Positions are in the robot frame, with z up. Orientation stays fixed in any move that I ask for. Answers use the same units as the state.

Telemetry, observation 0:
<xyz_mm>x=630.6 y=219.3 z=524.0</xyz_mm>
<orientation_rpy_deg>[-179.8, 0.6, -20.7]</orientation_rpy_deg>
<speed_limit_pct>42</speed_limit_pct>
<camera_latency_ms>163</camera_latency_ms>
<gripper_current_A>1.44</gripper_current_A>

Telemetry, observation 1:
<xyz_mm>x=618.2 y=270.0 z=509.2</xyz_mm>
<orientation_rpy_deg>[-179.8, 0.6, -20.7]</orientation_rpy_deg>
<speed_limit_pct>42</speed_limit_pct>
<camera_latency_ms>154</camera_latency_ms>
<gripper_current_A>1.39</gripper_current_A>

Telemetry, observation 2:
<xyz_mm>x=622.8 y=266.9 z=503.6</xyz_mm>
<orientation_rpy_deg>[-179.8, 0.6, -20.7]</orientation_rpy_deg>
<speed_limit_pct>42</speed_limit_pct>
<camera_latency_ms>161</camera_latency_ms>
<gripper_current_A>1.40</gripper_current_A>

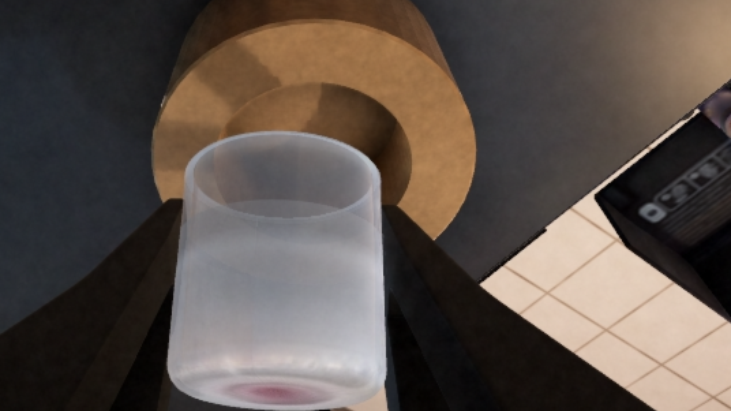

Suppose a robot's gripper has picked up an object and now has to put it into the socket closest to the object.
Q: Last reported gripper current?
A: 1.40 A

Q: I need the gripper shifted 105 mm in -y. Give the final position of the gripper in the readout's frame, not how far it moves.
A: x=622.8 y=161.9 z=503.6

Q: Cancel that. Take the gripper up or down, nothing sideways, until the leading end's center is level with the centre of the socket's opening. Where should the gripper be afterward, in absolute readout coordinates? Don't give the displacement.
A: x=622.8 y=266.9 z=493.8
